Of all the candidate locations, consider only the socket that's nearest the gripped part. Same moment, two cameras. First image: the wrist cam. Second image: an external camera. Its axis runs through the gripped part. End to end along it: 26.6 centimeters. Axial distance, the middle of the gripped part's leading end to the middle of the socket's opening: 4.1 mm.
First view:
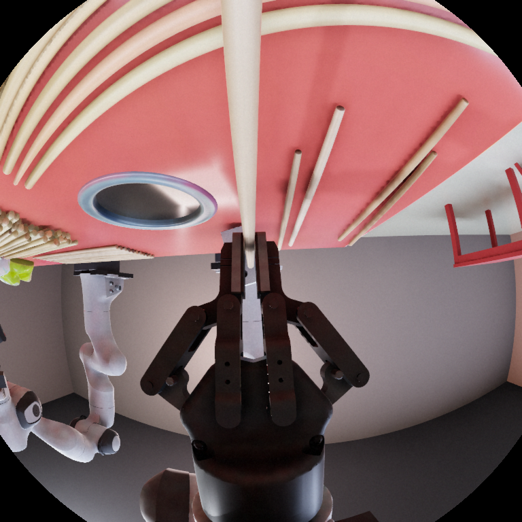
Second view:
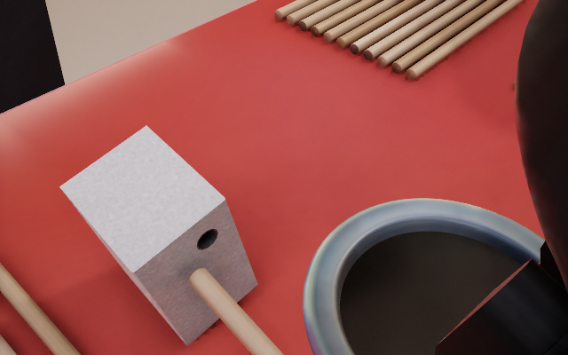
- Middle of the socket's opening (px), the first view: [243, 273]
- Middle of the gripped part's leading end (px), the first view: [250, 265]
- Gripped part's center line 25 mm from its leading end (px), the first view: [250, 260]
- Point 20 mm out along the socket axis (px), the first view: [242, 272]
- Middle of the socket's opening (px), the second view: [207, 239]
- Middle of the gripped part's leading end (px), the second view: [196, 275]
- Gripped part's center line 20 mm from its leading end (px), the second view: [236, 319]
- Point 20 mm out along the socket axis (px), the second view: [247, 279]
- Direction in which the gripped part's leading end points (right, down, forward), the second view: [-0.67, -0.59, 0.46]
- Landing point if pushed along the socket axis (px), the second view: [189, 267]
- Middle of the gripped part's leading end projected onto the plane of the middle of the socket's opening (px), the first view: [250, 265]
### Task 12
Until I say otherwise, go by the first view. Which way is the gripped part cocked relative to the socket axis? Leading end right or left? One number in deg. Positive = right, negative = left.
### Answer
0.6
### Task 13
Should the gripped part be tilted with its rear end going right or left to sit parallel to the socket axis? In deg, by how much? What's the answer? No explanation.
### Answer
0.6° right
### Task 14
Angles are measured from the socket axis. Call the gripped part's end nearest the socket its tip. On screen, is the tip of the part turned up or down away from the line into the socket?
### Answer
down
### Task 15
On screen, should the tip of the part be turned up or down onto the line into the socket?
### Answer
up
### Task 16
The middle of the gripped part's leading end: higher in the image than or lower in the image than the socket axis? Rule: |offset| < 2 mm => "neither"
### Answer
Higher
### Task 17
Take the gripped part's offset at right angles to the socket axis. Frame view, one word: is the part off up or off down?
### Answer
up
